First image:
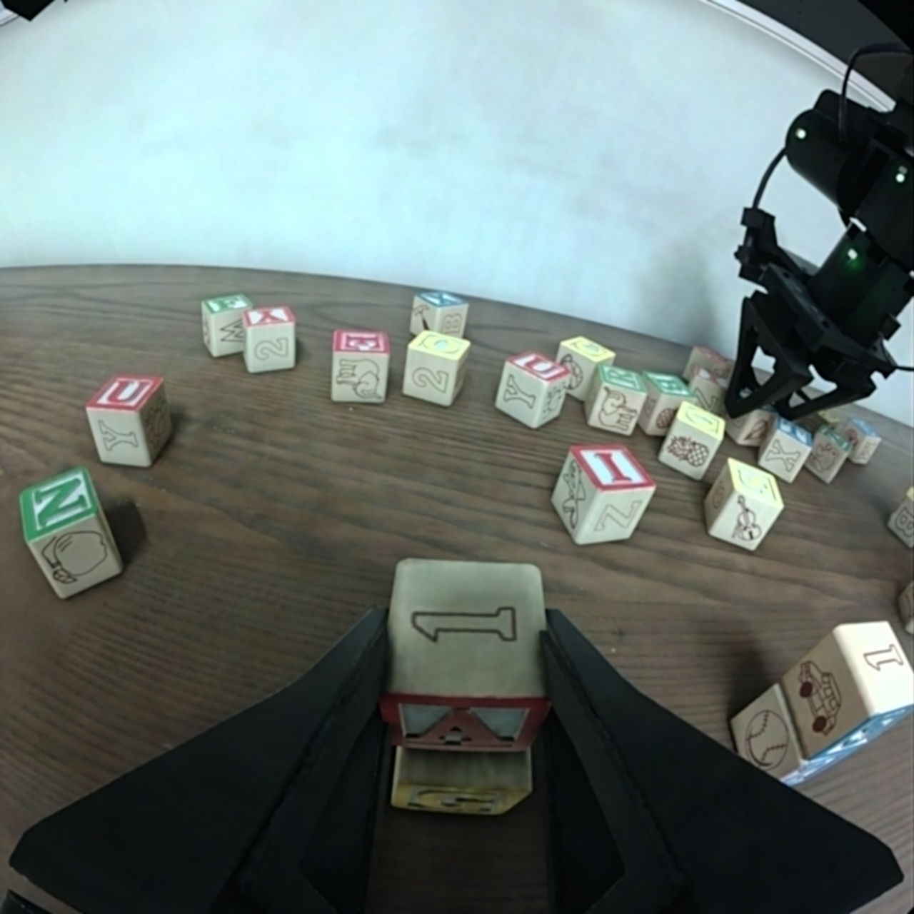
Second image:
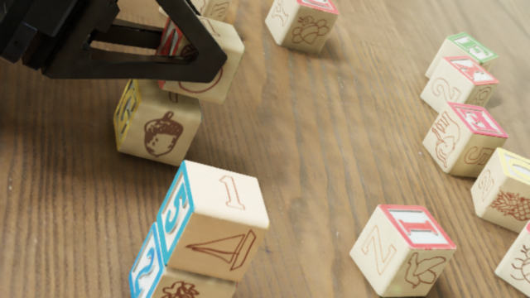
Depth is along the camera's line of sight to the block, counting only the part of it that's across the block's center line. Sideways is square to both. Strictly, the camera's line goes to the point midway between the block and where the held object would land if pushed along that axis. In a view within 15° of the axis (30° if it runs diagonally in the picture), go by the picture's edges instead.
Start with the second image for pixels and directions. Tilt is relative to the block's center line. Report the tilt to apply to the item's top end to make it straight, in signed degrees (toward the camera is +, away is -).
+7°
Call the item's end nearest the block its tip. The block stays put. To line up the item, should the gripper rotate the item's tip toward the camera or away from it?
Rotate the tip 7° away from the camera.
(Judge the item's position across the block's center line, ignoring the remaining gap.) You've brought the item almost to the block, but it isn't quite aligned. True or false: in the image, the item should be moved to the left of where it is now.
True
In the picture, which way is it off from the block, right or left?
right
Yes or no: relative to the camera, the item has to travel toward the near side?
Yes
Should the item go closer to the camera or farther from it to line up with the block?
Closer
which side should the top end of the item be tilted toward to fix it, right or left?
right
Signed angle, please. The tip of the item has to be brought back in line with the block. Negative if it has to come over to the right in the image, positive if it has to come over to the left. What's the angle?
3°
